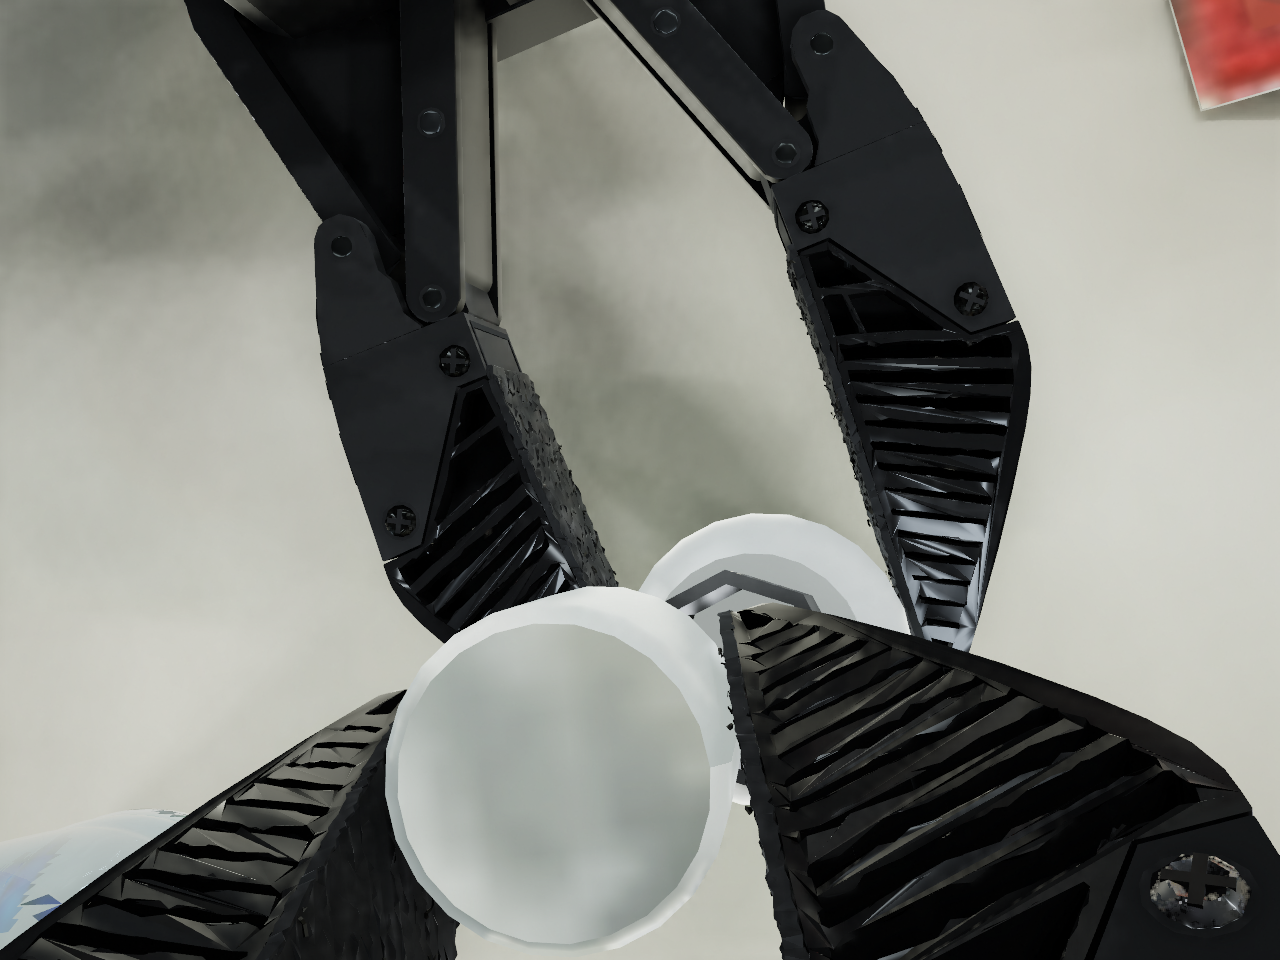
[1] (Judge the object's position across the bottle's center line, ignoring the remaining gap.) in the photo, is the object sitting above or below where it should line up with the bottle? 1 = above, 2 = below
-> 2

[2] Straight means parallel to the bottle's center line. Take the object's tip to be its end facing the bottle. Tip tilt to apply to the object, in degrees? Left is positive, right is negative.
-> -3.4°

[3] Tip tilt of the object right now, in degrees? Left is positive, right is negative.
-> +3.4°

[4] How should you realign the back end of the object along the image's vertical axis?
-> Tilt it up

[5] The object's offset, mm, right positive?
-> -11.8 mm

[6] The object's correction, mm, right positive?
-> 11.8 mm
